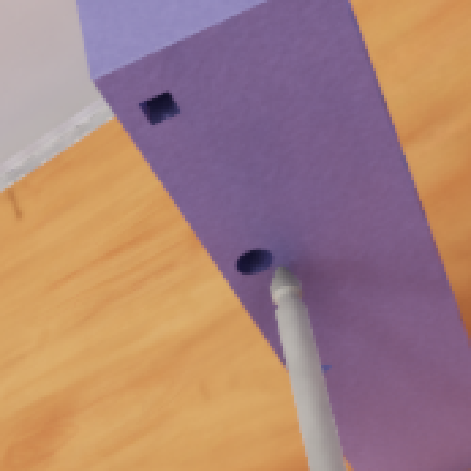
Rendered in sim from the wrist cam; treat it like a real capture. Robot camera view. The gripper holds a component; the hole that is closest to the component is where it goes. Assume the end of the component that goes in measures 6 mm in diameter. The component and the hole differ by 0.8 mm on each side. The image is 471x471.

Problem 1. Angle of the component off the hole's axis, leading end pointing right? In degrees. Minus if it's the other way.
3

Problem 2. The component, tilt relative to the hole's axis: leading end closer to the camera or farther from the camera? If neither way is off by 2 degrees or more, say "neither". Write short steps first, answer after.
If it were straight, the component would be seen about 53° from end-on
It's seen about 46° from end-on
Its back end leans 53 - 46 = 7° closer to the camera, so its leading end points farther from the camera
Final answer: farther

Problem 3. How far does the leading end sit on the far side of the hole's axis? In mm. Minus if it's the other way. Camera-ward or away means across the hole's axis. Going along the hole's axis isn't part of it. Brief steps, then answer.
Leading end at (281, 269), hole at (254, 262)
Gap along the axis ≈ 0.2 mm
Pushed straight in, it lands at (281, 268)
Its miss has a component of 13.7 px farther from the camera
Scale that way ≈ 3.1 px/mm
Offset = 13.7 / 3.1 = 4.4 mm
Final answer: 4.4
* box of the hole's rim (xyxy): [235, 249, 273, 274]
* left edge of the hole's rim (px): (235, 267)
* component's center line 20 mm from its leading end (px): (298, 344)
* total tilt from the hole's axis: 8 degrees
